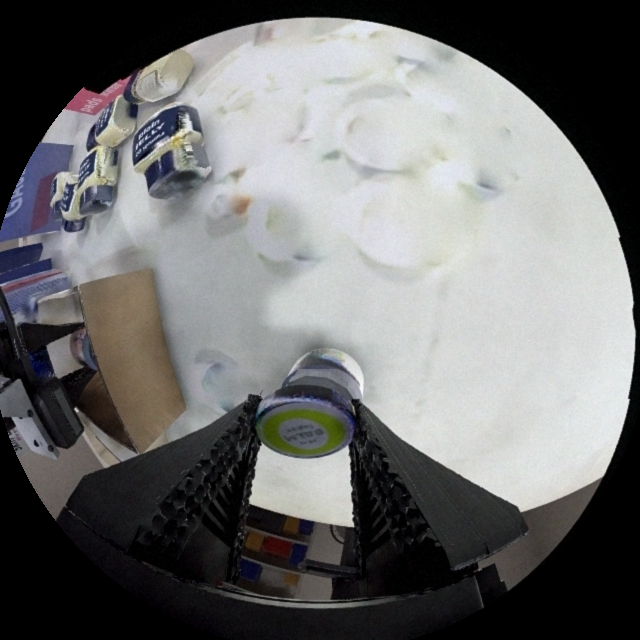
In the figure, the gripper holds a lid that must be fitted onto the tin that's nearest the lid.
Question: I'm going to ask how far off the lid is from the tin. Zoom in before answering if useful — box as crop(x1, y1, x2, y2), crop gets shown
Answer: crop(230, 340, 390, 500)
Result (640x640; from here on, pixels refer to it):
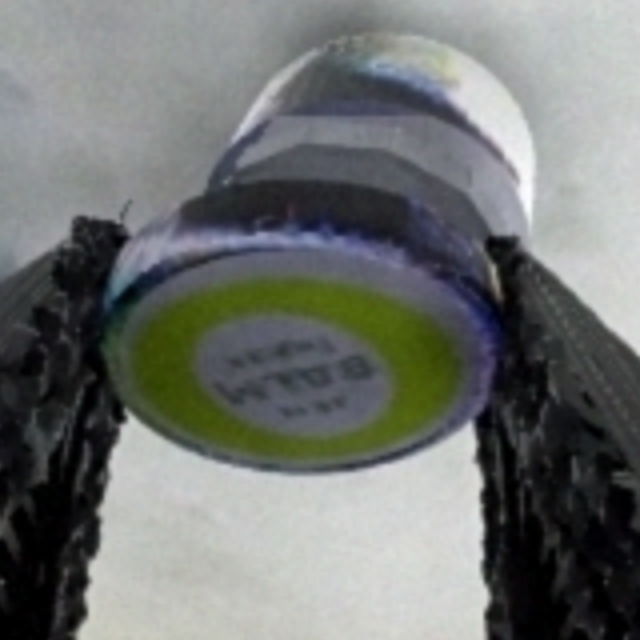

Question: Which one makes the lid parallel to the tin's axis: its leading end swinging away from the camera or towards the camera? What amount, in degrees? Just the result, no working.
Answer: away, 4 deg

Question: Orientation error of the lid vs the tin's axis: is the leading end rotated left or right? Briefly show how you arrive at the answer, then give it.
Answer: Leading end at (300,324)
10 mm back along its center line: (295,402)
If it were straight, that would be at (275,392)
The difference has a component of 22.3 px right
At about 10.62 px/mm, that's 22.3 / 10.62 = 2.1 mm
Its tail end leans asin(2.1 / 10) = 12° that way, so its leading end points left
Answer: left

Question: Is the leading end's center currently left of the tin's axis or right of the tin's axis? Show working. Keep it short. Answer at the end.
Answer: Leading end at (300,324), tin at (349,276)
Gap along the axis ≈ 10.4 mm
Pushed straight on, it lands at (323,264)
Its miss has a component of 28.7 px left
Scale that way ≈ 8.98 px/mm
Offset = 28.7 / 8.98 = 3.2 mm
Answer: left
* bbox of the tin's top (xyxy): [201, 143, 508, 384]
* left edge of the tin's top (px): (200,223)
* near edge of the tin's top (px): (393,152)
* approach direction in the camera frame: [0.19, -0.30, 0.94]
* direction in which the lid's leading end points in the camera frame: [0.00, -0.42, 0.91]
